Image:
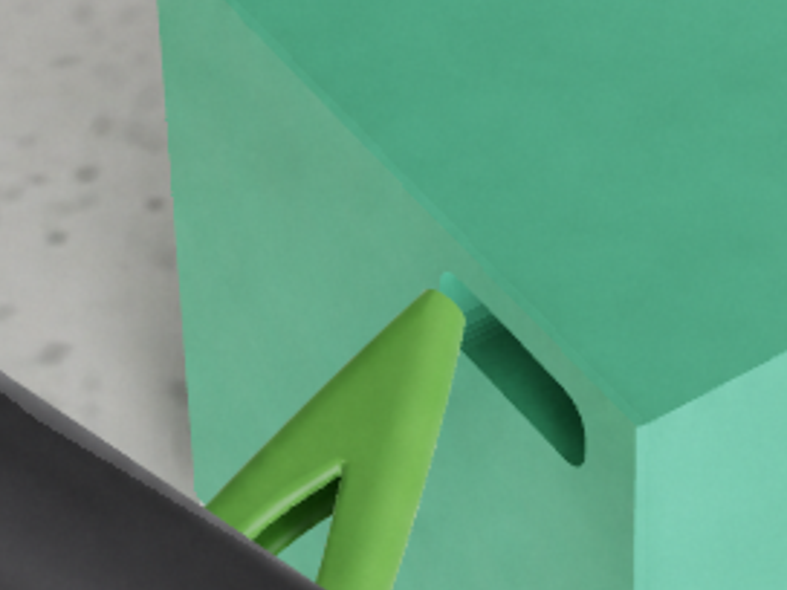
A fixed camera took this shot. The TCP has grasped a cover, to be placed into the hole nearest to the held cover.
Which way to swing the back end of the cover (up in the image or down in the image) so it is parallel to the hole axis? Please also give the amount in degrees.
Up, 30°
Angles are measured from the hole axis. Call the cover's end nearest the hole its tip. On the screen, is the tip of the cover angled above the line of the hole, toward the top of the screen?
Yes
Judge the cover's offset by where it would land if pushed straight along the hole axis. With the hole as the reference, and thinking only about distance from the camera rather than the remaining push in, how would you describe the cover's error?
Closer to the camera than the target
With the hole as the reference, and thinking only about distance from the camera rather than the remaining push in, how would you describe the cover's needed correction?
Further from the camera
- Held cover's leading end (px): (446, 305)
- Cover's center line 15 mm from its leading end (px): (313, 516)
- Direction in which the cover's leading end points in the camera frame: [0.50, -0.81, 0.31]
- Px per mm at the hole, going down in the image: 16.4
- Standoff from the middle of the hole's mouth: 0.0058 m
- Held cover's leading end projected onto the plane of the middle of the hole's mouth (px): (527, 265)
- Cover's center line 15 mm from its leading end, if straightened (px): (231, 413)
